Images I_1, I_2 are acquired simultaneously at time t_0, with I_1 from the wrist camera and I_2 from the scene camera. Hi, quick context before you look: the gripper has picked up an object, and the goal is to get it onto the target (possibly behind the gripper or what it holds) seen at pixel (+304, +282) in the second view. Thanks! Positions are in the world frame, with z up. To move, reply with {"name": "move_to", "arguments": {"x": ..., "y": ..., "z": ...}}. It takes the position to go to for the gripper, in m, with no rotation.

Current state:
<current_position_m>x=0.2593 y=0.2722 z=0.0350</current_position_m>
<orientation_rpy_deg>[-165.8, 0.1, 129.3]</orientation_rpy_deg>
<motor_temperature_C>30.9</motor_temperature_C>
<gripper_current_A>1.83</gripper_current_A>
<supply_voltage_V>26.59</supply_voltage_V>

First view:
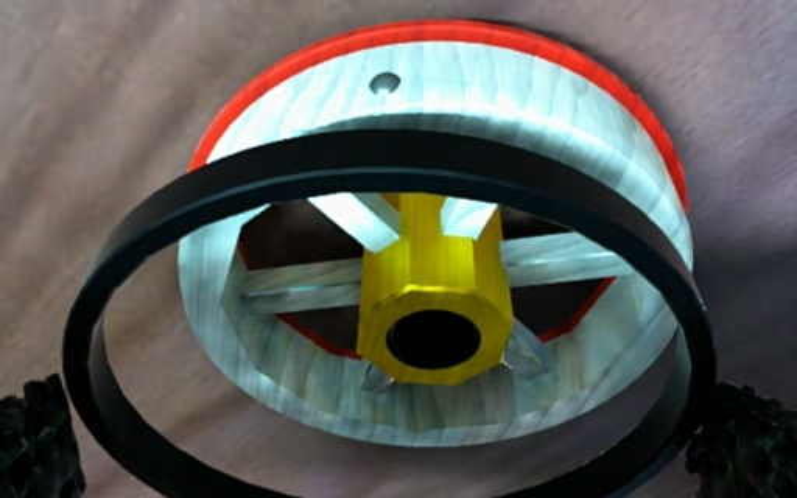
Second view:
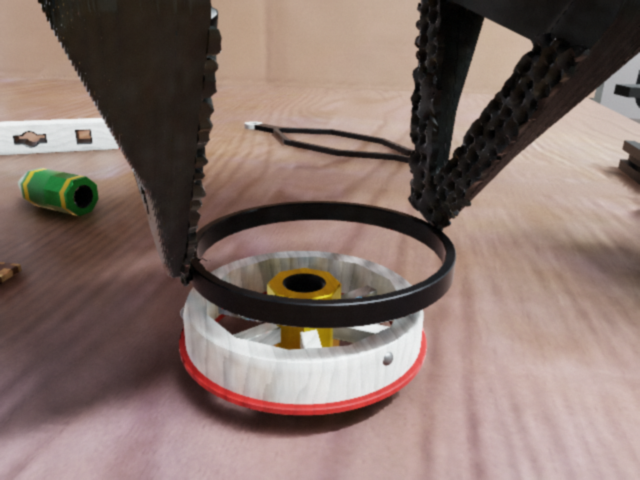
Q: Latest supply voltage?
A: 26.59 V
